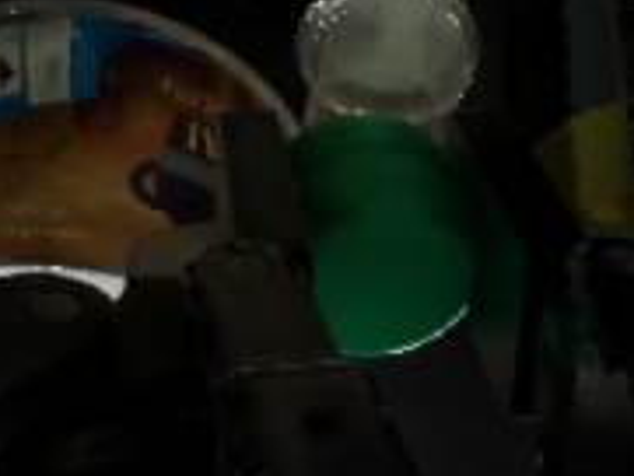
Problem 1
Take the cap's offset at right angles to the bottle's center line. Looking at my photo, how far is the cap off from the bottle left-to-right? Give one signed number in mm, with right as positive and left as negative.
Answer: -2.0 mm
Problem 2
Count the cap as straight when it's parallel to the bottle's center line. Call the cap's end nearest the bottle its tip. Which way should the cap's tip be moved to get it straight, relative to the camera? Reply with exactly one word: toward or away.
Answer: toward
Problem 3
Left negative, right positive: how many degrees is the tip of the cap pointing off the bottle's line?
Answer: -13.0°
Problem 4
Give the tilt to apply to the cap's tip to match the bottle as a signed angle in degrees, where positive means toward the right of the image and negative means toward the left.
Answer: +13.0°
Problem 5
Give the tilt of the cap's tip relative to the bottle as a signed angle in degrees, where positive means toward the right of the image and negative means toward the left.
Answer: -13.0°
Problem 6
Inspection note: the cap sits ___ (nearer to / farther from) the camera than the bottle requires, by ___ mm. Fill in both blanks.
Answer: Farther from, 0.9 mm
